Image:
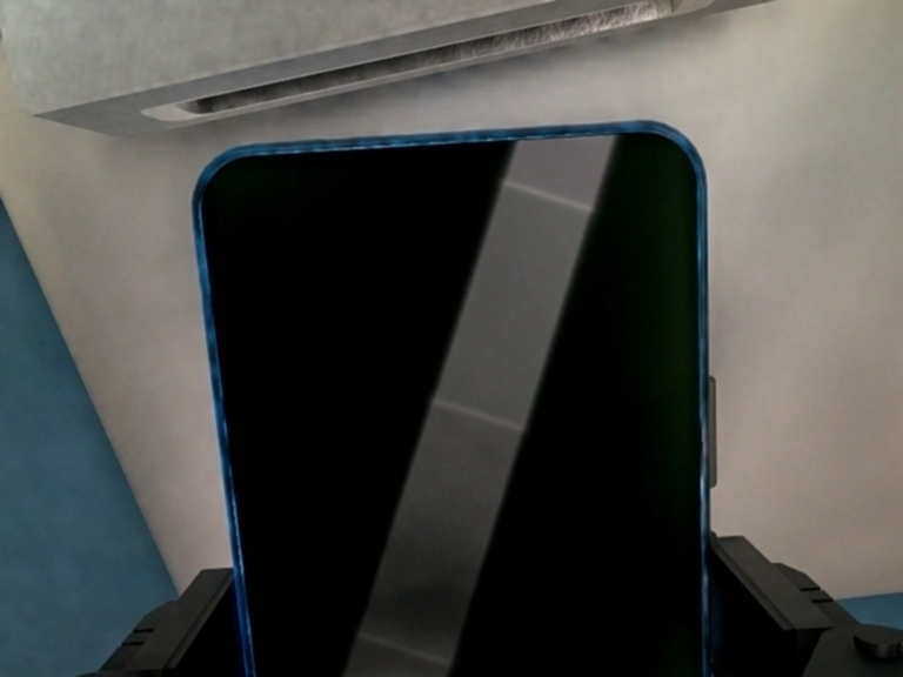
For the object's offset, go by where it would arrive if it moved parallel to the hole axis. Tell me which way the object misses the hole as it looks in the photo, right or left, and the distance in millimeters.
Right, 1 millimeter

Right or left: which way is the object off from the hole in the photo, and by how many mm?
Right, 1 mm

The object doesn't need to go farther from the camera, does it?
Yes, it does.

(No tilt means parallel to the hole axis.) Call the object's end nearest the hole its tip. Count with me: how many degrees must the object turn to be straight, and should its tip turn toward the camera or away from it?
3.5 degrees, away from the camera.

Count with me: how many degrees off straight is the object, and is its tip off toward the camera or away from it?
3.5 degrees, toward the camera.

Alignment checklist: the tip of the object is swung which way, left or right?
right

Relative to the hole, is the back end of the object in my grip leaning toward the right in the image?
No
